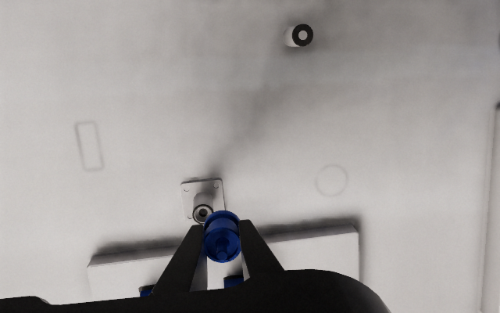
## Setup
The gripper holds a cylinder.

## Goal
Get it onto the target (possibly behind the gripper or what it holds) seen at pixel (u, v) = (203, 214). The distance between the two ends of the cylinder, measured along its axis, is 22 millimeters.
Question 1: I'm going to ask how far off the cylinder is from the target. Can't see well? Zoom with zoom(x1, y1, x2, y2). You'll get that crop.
zoom(170, 160, 270, 260)
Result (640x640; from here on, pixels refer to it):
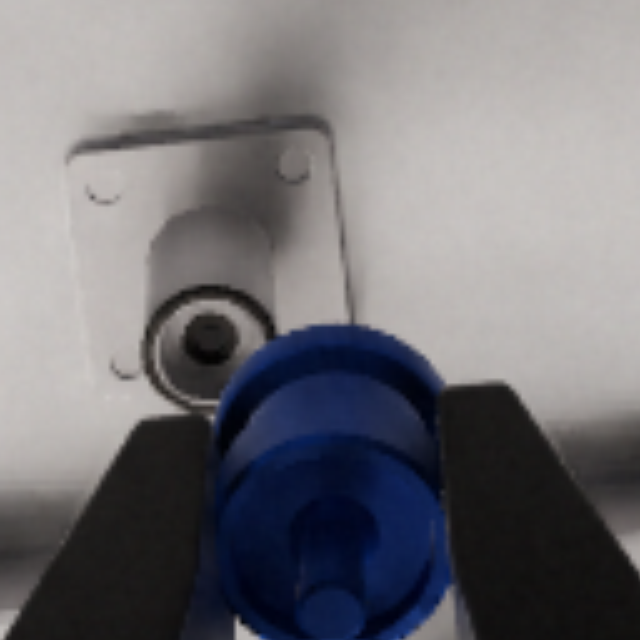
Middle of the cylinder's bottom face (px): (336, 434)
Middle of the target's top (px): (210, 353)
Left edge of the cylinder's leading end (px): (212, 440)
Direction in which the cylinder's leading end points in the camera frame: [-0.05, -0.25, 0.97]
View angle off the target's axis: 22 deg
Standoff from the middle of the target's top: 7 mm
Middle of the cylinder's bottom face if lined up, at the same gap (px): (210, 396)
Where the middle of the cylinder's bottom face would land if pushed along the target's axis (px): (331, 390)

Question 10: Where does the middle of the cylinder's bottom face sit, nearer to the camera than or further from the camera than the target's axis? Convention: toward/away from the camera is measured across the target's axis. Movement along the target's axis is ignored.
Further

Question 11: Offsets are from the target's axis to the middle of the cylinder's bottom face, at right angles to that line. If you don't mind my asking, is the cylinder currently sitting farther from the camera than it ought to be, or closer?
farther

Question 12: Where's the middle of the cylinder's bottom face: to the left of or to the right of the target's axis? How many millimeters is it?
7 mm right

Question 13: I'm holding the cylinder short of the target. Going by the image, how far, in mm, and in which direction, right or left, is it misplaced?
7 mm, right
